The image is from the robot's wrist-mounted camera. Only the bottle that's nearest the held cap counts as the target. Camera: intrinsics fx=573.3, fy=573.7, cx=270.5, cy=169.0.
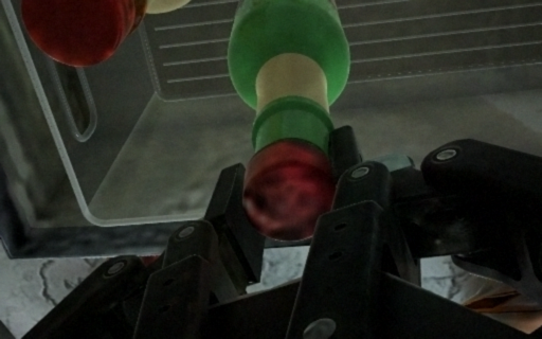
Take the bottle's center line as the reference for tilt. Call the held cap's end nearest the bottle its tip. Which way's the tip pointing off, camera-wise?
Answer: Away from the camera.
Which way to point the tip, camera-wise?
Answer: Toward the camera.
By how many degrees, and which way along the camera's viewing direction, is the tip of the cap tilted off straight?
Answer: 2.4° away from the camera
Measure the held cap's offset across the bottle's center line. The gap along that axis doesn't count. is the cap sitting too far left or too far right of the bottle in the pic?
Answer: too far left
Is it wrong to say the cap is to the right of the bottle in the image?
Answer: Yes
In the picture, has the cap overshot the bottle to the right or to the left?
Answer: It has overshot to the left.
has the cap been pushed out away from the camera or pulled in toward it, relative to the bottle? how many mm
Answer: pushed out away from the camera, 1.8 mm
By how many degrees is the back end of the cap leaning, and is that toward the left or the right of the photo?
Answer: 4.5°, toward the right.
